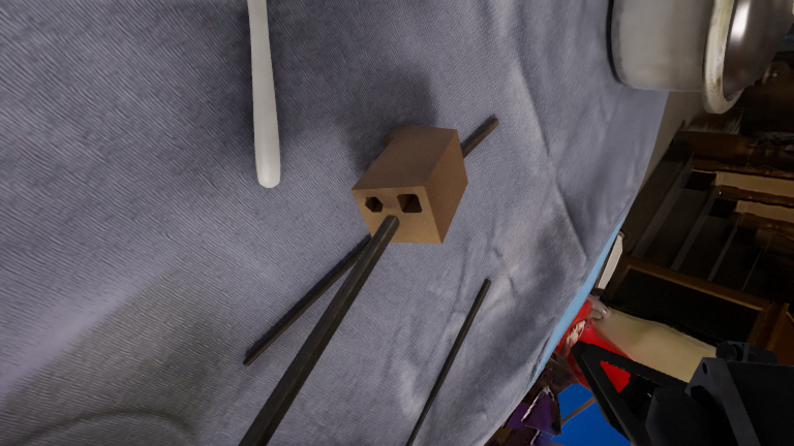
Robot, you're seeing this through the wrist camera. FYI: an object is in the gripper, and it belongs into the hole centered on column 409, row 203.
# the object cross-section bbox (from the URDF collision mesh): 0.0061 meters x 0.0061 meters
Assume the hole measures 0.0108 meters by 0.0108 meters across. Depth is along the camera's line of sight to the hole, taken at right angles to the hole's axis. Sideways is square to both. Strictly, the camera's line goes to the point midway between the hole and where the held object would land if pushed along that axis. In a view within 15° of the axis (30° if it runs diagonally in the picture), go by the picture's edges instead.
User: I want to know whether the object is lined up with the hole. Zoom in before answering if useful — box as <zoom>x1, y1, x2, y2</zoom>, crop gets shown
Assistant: <zoom>360, 170, 470, 280</zoom>
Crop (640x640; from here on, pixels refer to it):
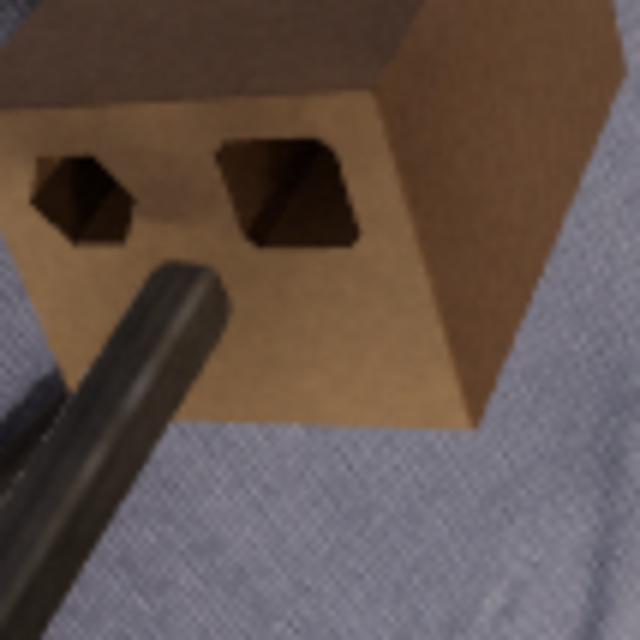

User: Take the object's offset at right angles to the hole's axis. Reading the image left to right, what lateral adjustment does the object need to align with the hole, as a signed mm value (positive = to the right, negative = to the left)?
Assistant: +2.5 mm

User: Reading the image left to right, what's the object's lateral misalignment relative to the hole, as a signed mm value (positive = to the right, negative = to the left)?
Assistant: -2.5 mm

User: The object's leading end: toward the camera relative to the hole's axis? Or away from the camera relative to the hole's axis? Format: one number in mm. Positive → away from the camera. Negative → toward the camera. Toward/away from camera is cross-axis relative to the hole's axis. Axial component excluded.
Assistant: +7.0

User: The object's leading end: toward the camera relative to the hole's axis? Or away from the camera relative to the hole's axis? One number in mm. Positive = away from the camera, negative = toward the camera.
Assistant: +7.0

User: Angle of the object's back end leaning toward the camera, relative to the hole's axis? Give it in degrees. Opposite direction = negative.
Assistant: -7.6

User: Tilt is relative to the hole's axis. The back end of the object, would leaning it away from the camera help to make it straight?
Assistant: No
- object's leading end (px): [201, 279]
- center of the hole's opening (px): [287, 195]
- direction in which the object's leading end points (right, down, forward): [0.42, -0.69, 0.59]
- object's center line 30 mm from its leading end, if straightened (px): [41, 540]
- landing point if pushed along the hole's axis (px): [230, 232]
